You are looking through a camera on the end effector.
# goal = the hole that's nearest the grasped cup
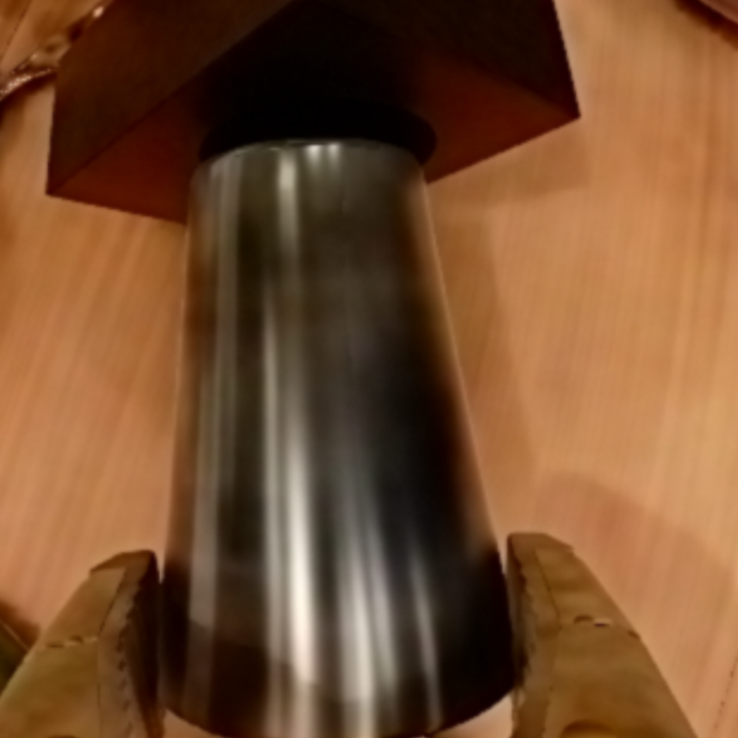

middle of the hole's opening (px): (318, 154)
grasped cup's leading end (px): (305, 167)
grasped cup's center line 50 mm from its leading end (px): (319, 408)
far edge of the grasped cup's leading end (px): (308, 192)
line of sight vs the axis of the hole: 67°
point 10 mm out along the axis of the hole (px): (320, 196)
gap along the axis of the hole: 7.1 mm
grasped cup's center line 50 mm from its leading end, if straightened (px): (318, 408)
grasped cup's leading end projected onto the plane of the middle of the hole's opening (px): (304, 136)

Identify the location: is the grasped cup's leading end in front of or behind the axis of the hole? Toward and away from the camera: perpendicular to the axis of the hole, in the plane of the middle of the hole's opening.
in front

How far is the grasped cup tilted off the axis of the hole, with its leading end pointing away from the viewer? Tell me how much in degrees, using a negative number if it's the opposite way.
-7

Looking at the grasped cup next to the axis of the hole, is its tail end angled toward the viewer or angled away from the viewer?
away

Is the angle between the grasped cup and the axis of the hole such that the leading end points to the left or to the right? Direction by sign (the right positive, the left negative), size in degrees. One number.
0
